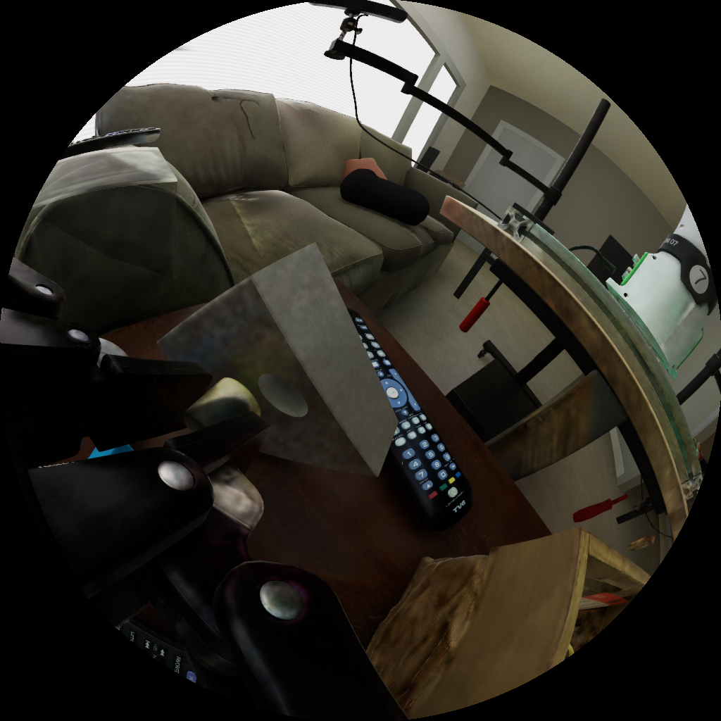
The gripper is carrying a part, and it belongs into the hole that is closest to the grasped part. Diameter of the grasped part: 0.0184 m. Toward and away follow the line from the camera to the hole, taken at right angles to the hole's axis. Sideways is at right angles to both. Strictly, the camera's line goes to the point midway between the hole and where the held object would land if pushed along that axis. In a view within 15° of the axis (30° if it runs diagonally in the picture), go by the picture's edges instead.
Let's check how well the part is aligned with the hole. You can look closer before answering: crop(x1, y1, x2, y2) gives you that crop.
crop(150, 300, 330, 480)
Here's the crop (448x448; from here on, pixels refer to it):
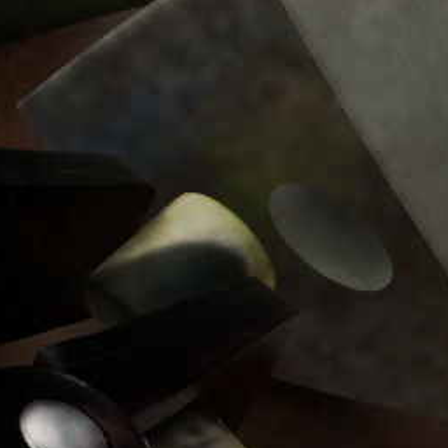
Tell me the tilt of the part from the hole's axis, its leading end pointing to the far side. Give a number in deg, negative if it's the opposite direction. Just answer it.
5.2
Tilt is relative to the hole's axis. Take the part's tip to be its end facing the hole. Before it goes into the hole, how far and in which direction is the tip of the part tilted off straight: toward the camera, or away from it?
5.2° away from the camera
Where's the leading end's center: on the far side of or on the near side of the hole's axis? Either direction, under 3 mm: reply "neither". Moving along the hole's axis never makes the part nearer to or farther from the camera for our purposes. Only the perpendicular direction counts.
far side
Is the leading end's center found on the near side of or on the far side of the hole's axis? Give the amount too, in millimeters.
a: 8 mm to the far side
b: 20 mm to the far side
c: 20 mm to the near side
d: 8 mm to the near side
a
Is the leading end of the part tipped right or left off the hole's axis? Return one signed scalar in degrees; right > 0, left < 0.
4.0
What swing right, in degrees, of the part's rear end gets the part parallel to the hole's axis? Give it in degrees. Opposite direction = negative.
4.0
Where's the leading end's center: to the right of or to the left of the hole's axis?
left
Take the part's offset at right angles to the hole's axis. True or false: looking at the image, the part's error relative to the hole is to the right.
False
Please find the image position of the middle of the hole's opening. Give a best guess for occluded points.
(328, 240)
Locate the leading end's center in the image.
(227, 245)
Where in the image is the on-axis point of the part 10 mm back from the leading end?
(179, 292)
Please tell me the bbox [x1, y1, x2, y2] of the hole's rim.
[269, 183, 392, 291]
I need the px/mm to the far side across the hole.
3.6
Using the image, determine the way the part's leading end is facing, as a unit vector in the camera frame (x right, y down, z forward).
[0.36, -0.52, 0.78]
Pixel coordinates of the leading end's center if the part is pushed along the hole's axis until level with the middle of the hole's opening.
(255, 212)
